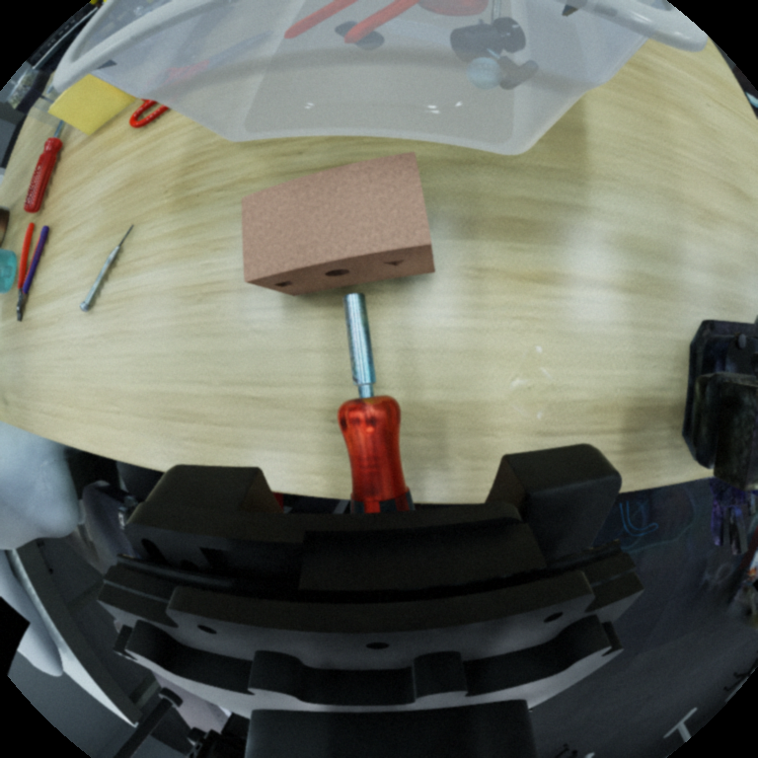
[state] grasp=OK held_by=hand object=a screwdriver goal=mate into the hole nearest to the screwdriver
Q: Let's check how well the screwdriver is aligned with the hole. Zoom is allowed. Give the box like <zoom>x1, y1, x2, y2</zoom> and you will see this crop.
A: <zoom>290, 240, 420, 370</zoom>
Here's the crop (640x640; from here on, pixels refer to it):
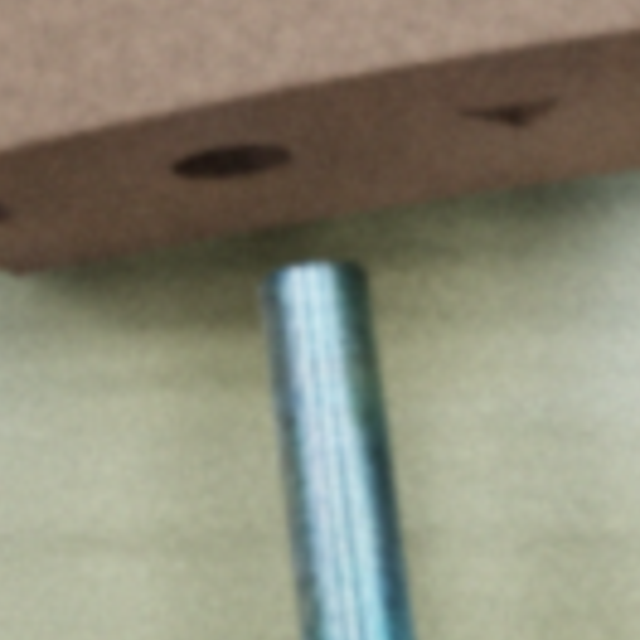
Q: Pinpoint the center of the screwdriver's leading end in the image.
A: (313, 275)
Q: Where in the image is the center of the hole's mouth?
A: (232, 162)
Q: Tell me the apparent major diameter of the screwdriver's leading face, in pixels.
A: 111
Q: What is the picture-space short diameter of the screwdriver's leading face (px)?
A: 31
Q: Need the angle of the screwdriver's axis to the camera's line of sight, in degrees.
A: 73.5
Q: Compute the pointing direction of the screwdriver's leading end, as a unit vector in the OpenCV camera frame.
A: [-0.13, -0.99, 0.03]
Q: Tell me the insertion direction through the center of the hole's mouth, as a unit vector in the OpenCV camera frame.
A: [-0.12, -0.99, -0.08]
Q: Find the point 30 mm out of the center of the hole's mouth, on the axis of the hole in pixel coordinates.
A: (268, 476)
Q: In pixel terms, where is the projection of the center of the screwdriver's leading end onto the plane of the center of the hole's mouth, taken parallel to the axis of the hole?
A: (299, 153)
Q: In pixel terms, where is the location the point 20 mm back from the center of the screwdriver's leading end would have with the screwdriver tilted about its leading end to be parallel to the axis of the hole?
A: (338, 487)
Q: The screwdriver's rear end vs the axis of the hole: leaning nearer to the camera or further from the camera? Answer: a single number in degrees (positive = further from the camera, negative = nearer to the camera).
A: -6.3
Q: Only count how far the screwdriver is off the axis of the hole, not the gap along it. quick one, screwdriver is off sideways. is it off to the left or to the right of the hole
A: to the right
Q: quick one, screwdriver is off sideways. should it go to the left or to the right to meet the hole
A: to the left
